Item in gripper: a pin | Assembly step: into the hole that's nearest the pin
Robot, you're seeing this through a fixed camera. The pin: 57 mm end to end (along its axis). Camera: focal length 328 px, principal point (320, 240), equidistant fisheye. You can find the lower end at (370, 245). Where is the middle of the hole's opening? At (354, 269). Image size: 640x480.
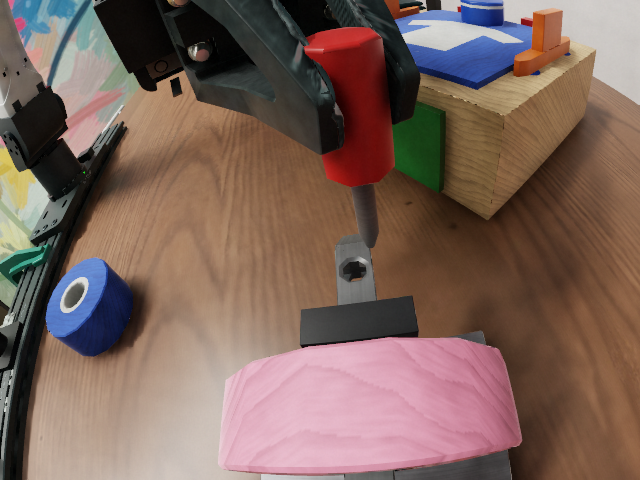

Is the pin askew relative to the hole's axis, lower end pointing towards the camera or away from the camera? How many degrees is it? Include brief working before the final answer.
Lower end at (370, 245)
50 mm back along its center line: (343, 70)
If it were straight, that would be at (338, 72)
The difference has a component of 1.0 px away from the camera
At about 1.75 px/mm, that's 1.0 / 1.75 = 0.6 mm
Its back end leans asin(0.6 / 50) = 1° that way, so its lower end points towards the camera
So: Towards, 1 degree

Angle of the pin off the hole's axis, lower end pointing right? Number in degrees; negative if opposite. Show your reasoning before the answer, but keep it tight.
Lower end at (370, 245)
50 mm back along its center line: (343, 70)
If it were straight, that would be at (338, 72)
The difference has a component of 4.7 px right
At about 5.39 px/mm, that's 4.7 / 5.39 = 0.9 mm
Its back end leans asin(0.9 / 50) = 1° that way, so its lower end points left
So: -1

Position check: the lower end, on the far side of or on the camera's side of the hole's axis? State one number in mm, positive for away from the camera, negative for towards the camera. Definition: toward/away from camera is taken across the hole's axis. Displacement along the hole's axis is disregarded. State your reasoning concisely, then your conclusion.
Lower end at (370, 245), hole at (354, 269)
Gap along the axis ≈ 6.5 mm
Pushed straight in, it lands at (372, 259)
Its miss has a component of 6.1 px away from the camera
Scale that way ≈ 2.71 px/mm
Offset = 6.1 / 2.71 = 2.3 mm
So: 2.3
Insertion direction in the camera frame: [0.22, 0.65, 0.73]
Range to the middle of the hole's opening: 9.6 cm
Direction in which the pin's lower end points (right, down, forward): [0.20, 0.66, 0.73]
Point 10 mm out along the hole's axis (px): (349, 247)
